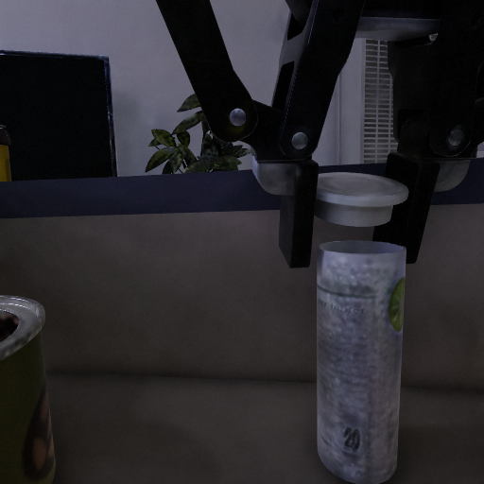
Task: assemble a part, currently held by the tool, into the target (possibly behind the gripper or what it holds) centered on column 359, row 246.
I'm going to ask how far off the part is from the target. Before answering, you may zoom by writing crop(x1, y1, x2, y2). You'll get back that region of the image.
crop(240, 110, 420, 290)
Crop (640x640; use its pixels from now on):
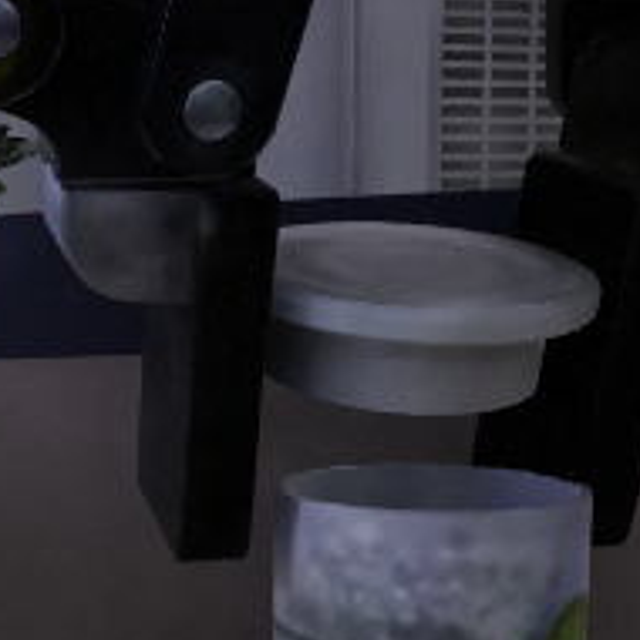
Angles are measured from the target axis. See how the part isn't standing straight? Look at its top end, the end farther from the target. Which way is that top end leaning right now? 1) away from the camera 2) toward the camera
2
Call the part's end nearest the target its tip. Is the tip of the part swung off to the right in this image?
No.
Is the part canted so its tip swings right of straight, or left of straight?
Left
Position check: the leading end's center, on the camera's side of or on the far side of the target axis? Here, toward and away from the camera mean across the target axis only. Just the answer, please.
far side
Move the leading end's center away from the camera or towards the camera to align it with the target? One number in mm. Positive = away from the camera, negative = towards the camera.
-3.3
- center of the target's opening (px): [426, 486]
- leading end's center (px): [392, 365]
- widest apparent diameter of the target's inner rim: 297 px
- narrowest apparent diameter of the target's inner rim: 45 px
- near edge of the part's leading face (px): [384, 411]
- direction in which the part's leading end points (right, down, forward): [-0.01, 0.91, 0.41]
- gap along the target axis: 11.8 mm
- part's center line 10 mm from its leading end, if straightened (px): [393, 265]
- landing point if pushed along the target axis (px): [390, 480]
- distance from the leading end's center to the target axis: 4.8 mm
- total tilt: 16°
